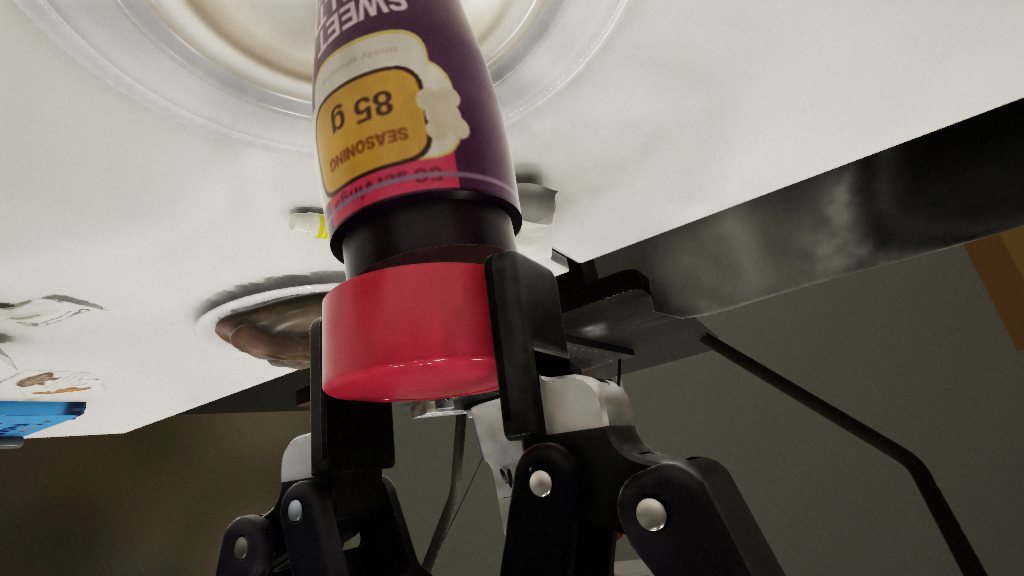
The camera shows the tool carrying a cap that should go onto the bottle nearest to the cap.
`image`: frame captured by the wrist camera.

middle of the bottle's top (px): (436, 281)
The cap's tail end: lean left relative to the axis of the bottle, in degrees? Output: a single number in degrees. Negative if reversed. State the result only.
5
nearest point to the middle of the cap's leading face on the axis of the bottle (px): (439, 299)
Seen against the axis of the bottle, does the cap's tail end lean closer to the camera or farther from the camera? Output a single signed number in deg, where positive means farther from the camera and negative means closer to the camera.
-1
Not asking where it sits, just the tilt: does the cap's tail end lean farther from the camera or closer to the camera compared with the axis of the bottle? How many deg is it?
closer, 1°
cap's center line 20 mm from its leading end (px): (436, 383)
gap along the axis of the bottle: 4.7 mm
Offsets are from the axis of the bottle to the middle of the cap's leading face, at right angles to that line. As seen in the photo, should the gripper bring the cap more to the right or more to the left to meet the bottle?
It should bring it more to the right.
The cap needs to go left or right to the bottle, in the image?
Right
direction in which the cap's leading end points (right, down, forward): [-0.12, -0.94, 0.32]
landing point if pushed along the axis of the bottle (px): (428, 283)
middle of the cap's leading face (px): (431, 301)
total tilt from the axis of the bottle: 5°
